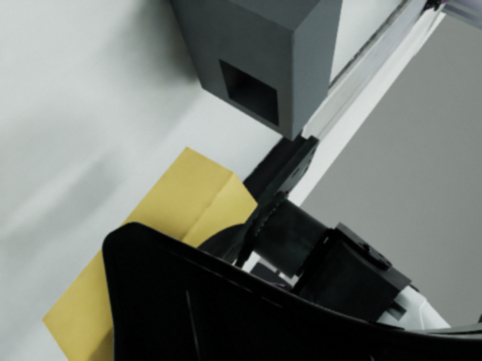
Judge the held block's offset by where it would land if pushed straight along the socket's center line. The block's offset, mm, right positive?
11.5 mm
